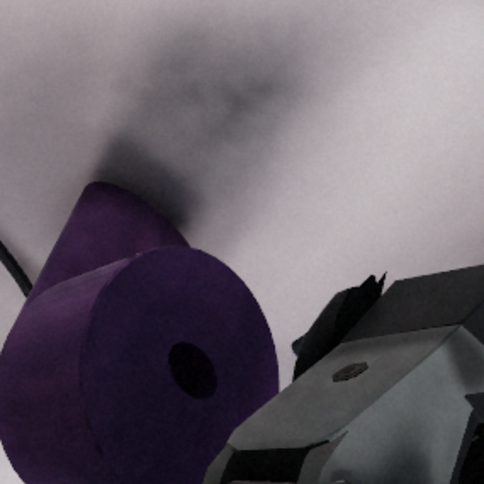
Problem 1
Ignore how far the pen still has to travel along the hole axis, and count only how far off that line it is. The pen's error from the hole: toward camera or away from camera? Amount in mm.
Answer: Away from camera, 9.2 mm.

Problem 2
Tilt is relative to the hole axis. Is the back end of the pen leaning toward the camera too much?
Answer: Yes

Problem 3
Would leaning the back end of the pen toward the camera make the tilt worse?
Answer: Yes
